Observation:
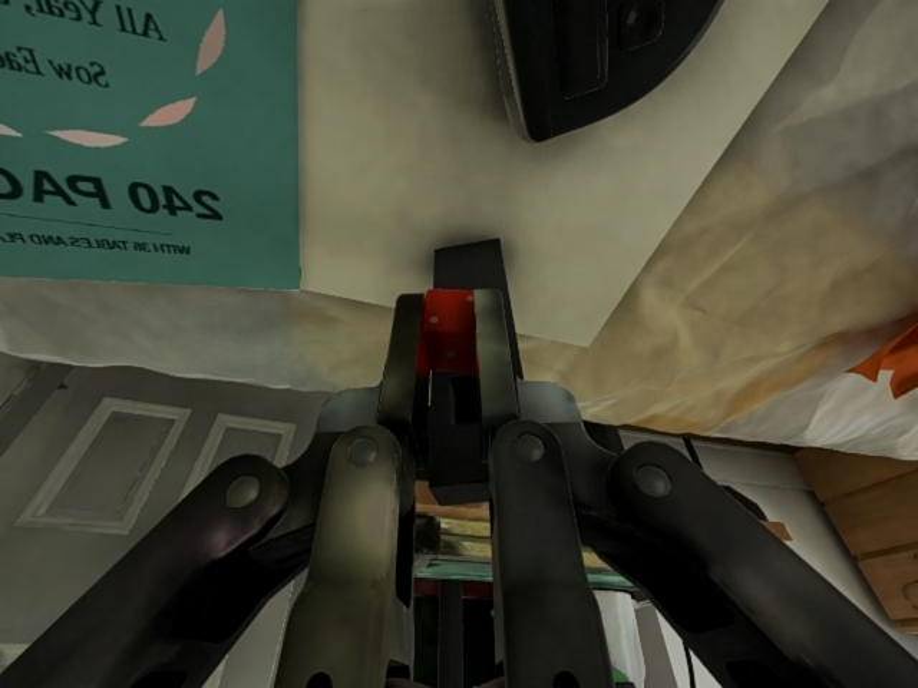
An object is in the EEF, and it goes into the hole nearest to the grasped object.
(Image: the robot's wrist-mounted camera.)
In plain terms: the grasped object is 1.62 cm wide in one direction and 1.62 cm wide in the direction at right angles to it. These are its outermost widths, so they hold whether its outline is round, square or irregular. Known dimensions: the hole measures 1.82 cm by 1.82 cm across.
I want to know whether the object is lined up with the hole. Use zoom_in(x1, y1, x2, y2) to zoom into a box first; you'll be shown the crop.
zoom_in(380, 290, 580, 490)
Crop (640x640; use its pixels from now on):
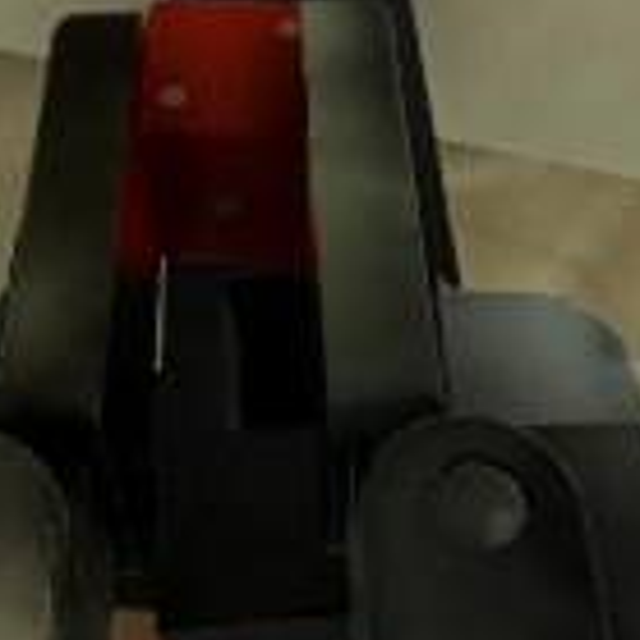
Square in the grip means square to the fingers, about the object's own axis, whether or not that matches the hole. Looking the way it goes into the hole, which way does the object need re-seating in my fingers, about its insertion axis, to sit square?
Counterclockwise
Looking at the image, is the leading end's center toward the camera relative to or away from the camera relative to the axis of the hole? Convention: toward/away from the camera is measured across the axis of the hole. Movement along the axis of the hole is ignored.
away
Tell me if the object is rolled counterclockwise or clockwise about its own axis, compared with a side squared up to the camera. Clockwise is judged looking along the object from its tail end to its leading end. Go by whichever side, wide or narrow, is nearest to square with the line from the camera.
clockwise
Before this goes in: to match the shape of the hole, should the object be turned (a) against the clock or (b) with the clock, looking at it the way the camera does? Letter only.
a
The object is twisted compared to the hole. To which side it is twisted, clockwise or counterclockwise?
Clockwise
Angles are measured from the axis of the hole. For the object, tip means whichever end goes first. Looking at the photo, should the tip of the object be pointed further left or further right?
It should be pointed further right.
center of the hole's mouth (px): (311, 342)
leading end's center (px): (242, 195)
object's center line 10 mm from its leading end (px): (237, 116)
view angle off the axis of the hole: 34°
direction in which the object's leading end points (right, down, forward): [0.04, 0.67, 0.74]
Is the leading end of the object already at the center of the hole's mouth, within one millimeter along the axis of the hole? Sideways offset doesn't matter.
no
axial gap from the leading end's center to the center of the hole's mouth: 22.1 mm
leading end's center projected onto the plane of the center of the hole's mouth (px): (284, 334)
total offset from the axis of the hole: 3.0 mm
